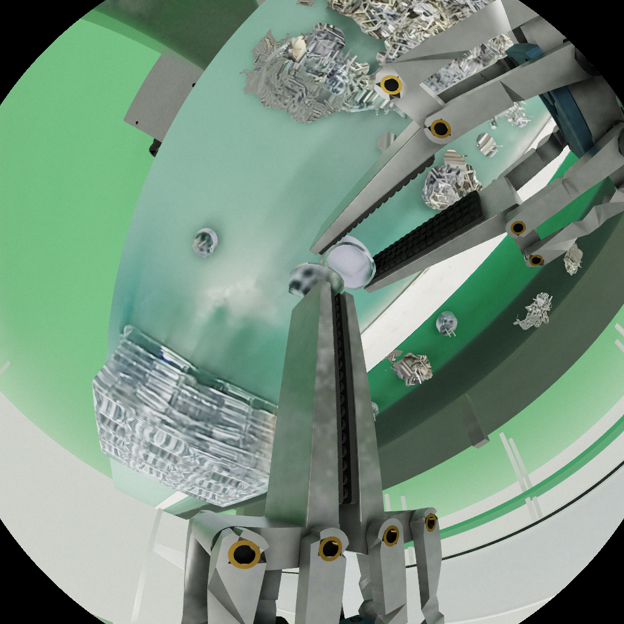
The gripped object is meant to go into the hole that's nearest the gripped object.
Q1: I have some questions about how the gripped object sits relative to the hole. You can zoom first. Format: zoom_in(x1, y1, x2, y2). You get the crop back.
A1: zoom_in(190, 160, 410, 380)
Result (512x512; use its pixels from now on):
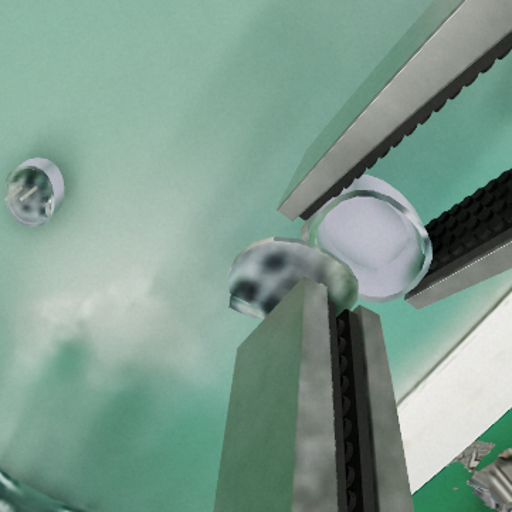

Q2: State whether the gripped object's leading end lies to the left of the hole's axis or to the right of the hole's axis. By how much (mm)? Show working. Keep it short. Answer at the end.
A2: Leading end at (293, 284), hole at (371, 248)
Gap along the axis ≈ 19.1 mm
Pushed straight in, it lands at (294, 244)
Its miss has a component of 76.4 px to the left
Scale that way ≈ 4.77 px/mm
Offset = 76.4 / 4.77 = 16.0 mm
Final answer: Left, 16.0 mm

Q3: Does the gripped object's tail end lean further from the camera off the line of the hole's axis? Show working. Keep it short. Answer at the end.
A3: Leading end at (293, 284)
10 mm back along its center line: (292, 325)
If it were straight, that would be at (293, 310)
The difference has a component of 16.5 px further from the camera
At about 5.24 px/mm, that's 16.5 / 5.24 = 3.1 mm
Its tail end leans asin(3.1 / 10) = 18° that way, so its leading end points nearer to the camera
Final answer: Yes

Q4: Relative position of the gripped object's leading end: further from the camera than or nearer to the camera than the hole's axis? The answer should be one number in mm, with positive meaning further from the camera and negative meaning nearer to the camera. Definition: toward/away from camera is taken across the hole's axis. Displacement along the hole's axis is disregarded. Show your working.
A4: Leading end at (293, 284), hole at (371, 248)
Gap along the axis ≈ 19.1 mm
Pushed straight in, it lands at (294, 244)
Its miss has a component of 13.3 px nearer to the camera
Scale that way ≈ 4.4 px/mm
Offset = 13.3 / 4.4 = 3.0 mm
Final answer: -3.0

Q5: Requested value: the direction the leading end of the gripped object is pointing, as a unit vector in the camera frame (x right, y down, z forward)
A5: [0.02, -0.78, 0.63]

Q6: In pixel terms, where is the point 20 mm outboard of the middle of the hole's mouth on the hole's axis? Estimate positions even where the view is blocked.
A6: (383, 290)

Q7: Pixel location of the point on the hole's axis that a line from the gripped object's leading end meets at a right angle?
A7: (383, 288)
